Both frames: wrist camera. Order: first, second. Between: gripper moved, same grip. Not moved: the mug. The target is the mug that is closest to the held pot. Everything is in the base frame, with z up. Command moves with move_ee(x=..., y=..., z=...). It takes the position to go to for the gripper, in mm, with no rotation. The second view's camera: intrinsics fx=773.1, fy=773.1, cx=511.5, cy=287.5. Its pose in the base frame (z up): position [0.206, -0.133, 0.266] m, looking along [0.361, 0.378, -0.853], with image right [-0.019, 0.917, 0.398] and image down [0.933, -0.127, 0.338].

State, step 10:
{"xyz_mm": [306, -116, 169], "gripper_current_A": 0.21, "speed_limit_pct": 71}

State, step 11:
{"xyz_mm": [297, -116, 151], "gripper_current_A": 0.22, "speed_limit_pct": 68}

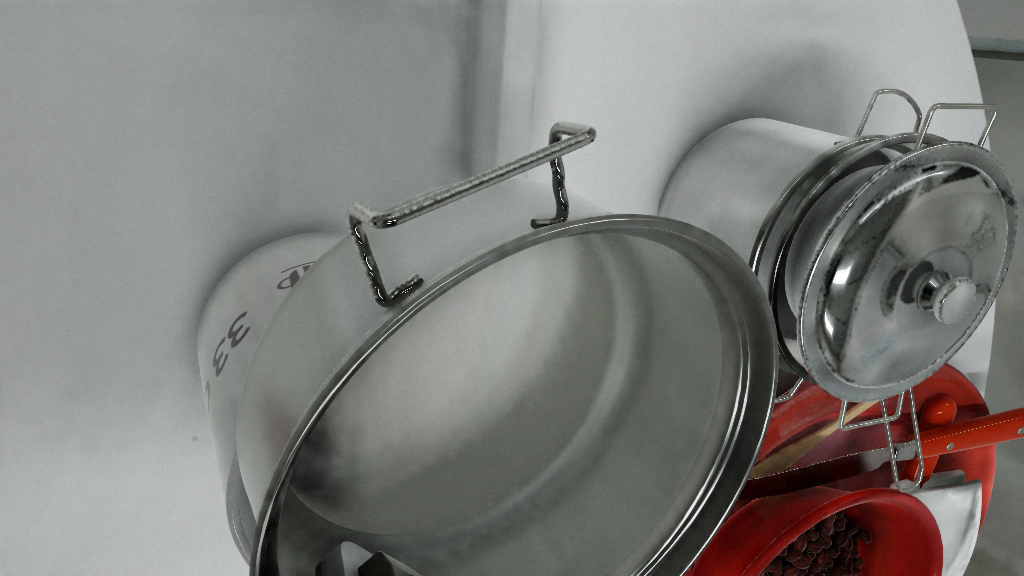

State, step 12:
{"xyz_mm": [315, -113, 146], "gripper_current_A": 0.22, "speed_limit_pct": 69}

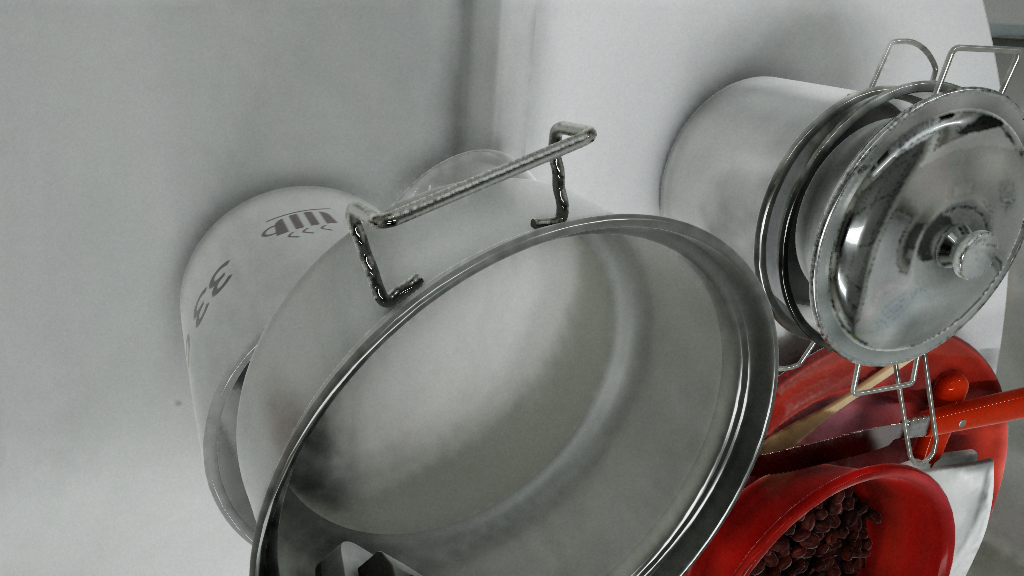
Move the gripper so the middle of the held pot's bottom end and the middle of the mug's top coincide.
move_ee(x=344, y=-123, z=115)

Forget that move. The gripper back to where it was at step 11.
move_ee(x=297, y=-116, z=151)

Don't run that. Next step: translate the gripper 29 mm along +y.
move_ee(x=315, y=-84, z=146)
